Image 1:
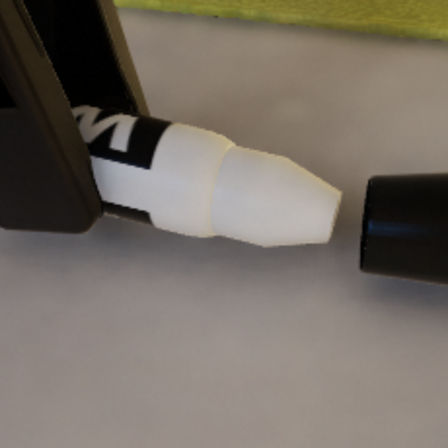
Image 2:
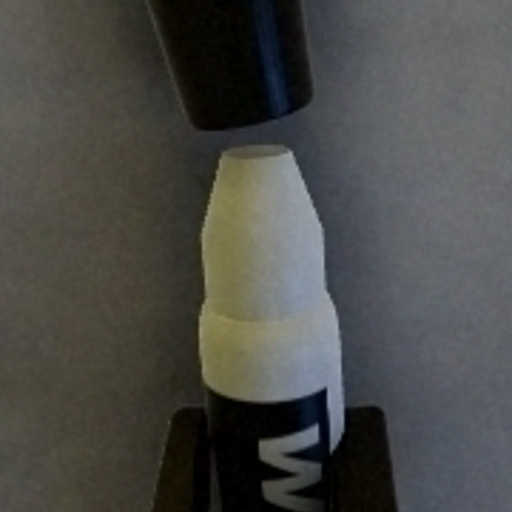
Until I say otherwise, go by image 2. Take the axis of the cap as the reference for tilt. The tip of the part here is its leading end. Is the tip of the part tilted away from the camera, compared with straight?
Yes
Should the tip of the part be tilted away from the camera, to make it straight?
No
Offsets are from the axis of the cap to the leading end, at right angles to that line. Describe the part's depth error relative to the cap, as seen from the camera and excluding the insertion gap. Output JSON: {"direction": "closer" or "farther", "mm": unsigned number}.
{"direction": "closer", "mm": 0.7}
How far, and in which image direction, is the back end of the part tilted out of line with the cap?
10° to the left
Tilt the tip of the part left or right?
Left
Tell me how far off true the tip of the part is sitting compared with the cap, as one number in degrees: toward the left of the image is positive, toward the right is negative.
-10°
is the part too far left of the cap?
yes
